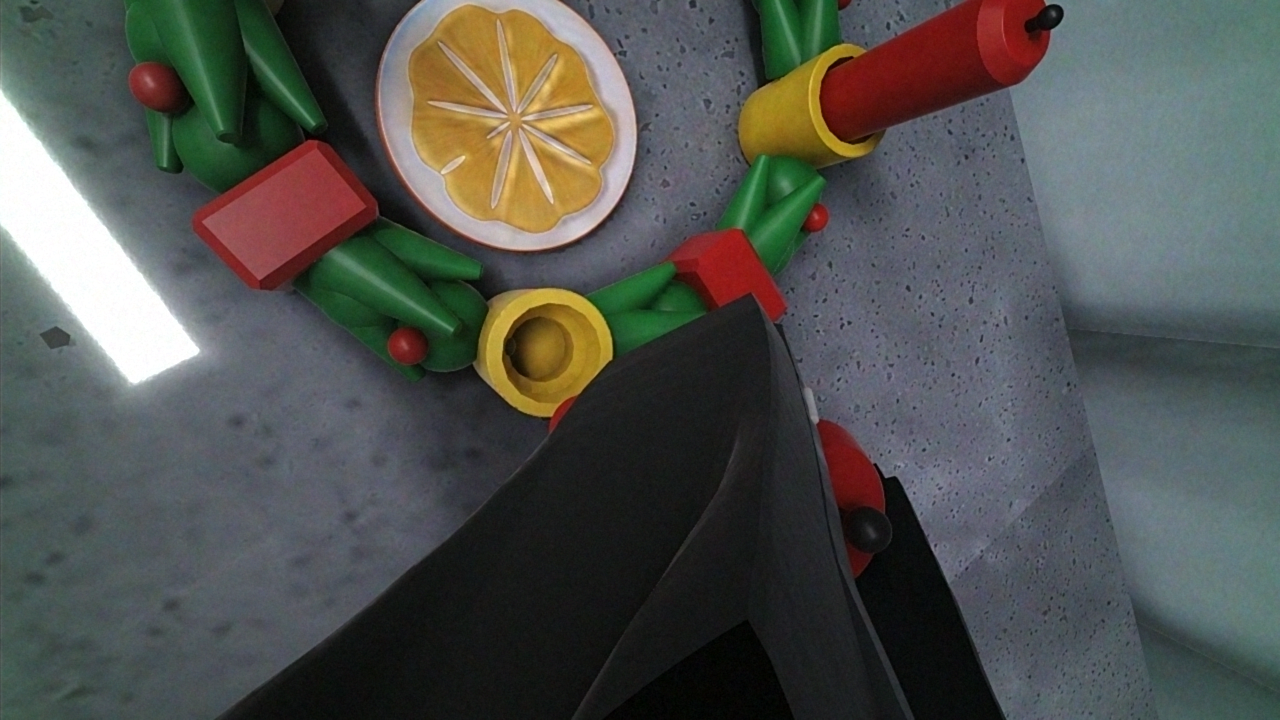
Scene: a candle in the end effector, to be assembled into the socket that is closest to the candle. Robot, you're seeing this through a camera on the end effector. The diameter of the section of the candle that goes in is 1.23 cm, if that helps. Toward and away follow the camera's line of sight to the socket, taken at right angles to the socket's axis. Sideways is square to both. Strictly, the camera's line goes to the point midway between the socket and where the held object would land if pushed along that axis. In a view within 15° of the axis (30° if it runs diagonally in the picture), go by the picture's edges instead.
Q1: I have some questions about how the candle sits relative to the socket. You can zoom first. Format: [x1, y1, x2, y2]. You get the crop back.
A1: [350, 300, 750, 700]
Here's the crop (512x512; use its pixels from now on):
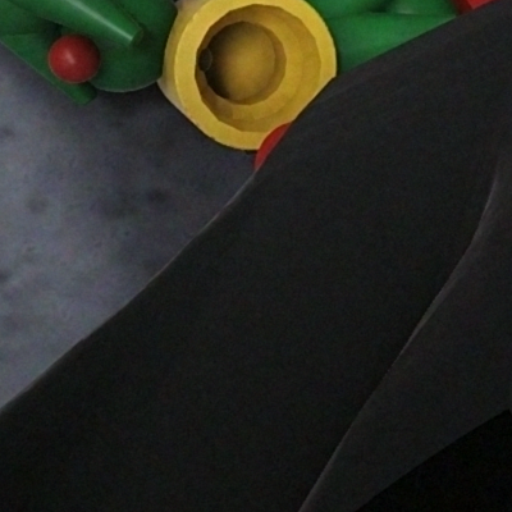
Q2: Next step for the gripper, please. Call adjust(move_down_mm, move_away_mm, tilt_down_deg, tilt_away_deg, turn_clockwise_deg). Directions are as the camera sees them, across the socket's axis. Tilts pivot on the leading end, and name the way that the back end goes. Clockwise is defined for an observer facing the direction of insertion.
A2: adjust(-9.5, -9.5, 6, 0, 0)
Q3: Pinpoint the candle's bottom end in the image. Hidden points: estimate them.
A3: (293,163)
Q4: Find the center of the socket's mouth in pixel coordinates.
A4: (259,68)
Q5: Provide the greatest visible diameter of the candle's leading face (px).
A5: 87 px
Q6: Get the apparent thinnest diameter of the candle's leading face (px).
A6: 79 px
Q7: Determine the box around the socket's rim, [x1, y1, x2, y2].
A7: [194, 4, 320, 132]
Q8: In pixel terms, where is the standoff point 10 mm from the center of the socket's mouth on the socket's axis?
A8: (279,76)
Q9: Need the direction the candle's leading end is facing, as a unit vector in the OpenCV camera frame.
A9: [-0.45, -0.02, 0.89]
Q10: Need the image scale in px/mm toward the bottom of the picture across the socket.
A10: 6.9
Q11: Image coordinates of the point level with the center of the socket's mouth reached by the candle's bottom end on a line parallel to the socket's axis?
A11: (282,155)
